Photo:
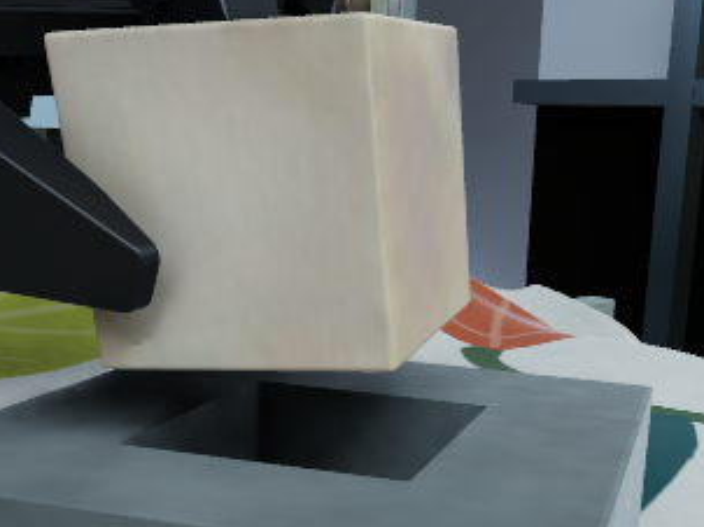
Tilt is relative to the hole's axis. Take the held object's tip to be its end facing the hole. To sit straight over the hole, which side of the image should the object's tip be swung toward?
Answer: Left
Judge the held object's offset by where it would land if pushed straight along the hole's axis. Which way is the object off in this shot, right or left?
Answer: It's off to the left.
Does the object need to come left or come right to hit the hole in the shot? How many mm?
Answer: Right, 3.2 mm
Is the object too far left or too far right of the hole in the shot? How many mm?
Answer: Left, 3.2 mm
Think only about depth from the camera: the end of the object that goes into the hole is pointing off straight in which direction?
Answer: Away from the camera
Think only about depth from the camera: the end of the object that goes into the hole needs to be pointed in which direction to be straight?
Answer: Toward the camera
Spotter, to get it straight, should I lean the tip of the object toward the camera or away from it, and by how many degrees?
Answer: Toward the camera, 2°
